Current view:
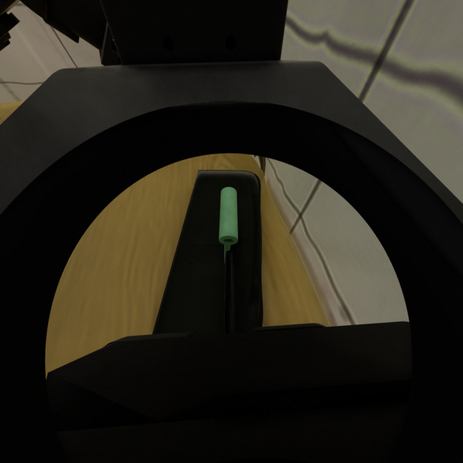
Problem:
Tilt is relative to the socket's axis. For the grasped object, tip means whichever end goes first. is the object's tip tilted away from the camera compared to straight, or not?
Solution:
no
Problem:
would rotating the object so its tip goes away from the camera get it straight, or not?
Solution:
yes
